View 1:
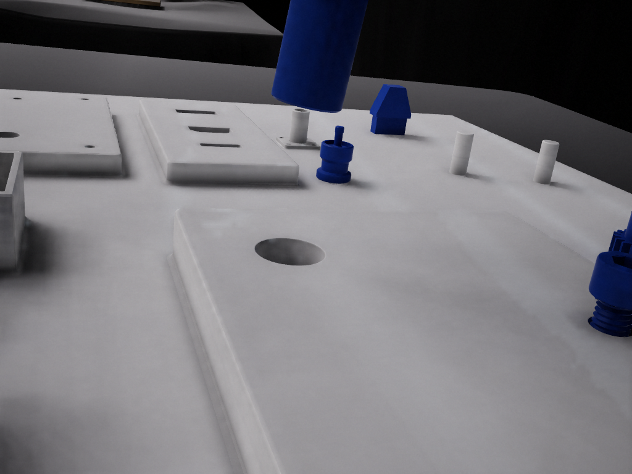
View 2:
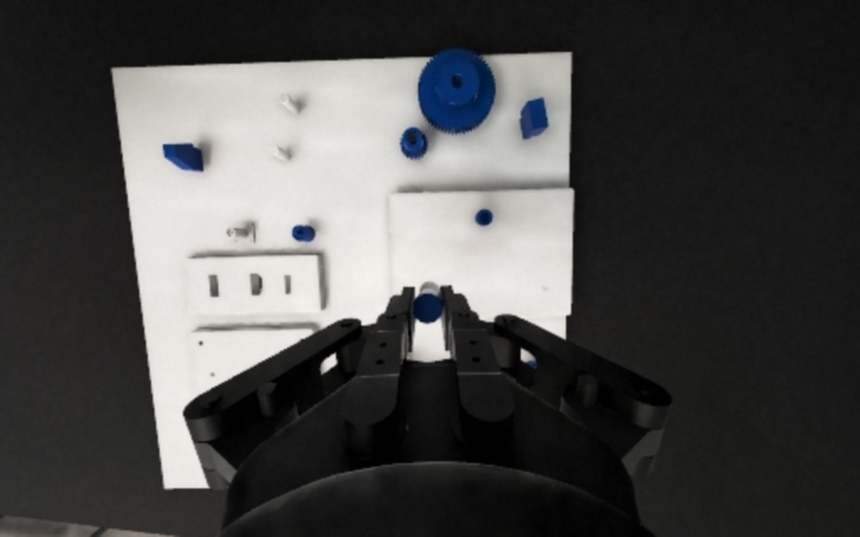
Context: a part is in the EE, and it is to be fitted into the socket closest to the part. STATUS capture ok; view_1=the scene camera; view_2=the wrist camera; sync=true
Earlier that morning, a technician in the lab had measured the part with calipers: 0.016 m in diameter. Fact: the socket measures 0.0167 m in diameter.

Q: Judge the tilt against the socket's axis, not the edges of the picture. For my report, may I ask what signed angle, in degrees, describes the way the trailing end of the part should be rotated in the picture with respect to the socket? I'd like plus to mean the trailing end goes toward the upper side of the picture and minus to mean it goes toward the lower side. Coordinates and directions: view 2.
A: -7°

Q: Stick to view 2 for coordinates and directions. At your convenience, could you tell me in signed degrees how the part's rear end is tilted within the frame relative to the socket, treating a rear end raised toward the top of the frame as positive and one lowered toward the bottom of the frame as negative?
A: +7°

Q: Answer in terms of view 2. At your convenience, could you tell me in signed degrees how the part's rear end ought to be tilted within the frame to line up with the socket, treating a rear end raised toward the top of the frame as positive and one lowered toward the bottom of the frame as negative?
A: -7°
